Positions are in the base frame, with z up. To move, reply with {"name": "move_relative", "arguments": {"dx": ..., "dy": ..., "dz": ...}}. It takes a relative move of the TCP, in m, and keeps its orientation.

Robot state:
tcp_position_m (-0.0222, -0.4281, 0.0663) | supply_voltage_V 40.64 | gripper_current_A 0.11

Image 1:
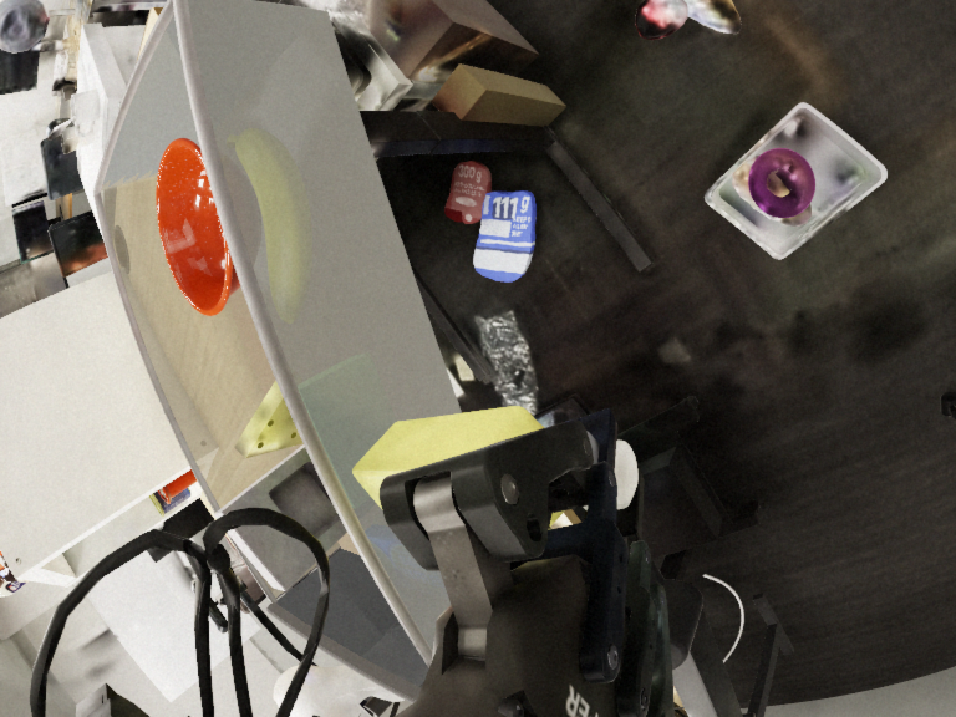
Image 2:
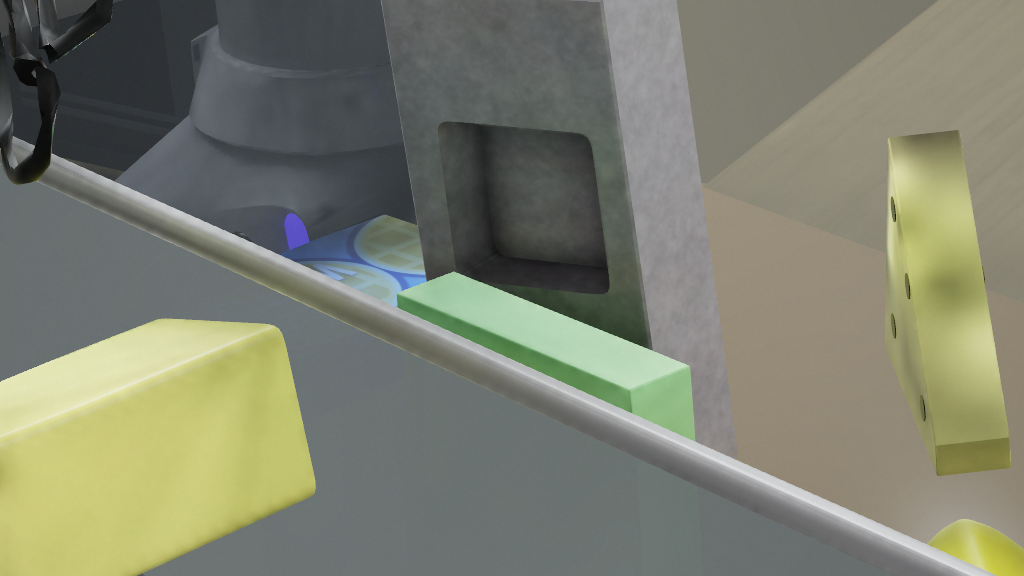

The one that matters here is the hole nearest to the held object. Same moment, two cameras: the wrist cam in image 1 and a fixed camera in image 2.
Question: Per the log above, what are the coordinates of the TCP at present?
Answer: (-0.0222, -0.4281, 0.0663)
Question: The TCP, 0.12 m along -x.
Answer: {"name": "move_relative", "arguments": {"dx": -0.1200, "dy": 0.0000, "dz": 0.0000}}
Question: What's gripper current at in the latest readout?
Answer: 0.11 A
